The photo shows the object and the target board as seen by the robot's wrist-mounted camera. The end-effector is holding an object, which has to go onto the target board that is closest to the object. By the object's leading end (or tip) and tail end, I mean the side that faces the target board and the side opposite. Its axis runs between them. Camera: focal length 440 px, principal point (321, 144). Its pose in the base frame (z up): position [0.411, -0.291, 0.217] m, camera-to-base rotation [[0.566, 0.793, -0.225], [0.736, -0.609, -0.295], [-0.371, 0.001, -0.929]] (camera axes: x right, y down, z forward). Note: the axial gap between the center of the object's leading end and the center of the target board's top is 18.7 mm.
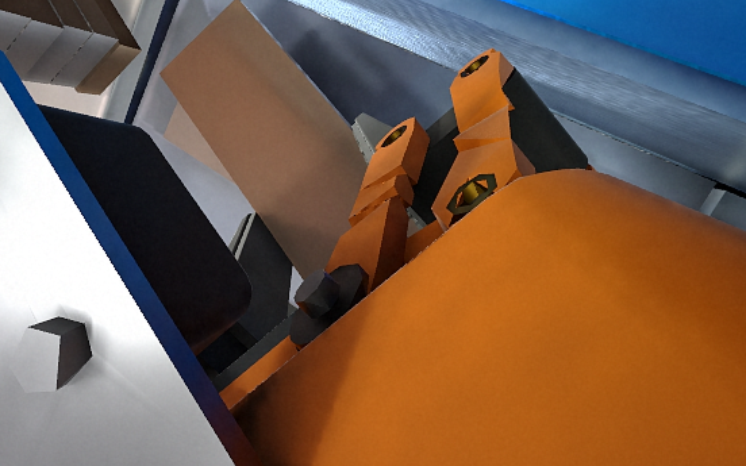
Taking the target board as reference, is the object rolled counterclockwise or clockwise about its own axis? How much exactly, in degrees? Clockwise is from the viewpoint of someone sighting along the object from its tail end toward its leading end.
20° clockwise
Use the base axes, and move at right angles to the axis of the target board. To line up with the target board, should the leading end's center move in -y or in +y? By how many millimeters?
6.6 mm -y
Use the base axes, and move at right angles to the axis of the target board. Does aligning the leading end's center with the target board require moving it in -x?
yes
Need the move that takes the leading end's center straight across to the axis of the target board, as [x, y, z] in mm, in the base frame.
[-12.2, -6.6, 0.0]
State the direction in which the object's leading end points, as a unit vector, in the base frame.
[0.10, -0.15, -0.98]
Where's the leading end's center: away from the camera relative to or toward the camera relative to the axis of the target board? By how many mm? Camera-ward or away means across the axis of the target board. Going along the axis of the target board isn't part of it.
10.2 mm toward
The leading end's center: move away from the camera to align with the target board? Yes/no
yes
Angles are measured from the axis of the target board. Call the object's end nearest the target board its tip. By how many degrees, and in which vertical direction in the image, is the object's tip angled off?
9° down
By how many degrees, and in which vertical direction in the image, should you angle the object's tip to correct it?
9° up
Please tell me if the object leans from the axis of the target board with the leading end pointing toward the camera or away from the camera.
away
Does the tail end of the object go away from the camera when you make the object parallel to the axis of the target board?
yes
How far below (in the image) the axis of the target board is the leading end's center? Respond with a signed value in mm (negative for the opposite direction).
+9.3
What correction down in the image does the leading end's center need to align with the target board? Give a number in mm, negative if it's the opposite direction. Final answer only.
-9.3
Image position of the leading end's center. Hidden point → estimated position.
(340, 204)
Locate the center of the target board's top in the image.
(326, 184)
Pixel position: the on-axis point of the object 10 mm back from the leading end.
(332, 203)
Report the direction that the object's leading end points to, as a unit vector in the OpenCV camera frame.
[0.31, 0.17, 0.93]
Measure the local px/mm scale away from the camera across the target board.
2.2
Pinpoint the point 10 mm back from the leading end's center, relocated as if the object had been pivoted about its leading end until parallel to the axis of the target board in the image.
(330, 208)
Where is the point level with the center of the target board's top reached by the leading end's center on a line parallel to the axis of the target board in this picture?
(355, 199)
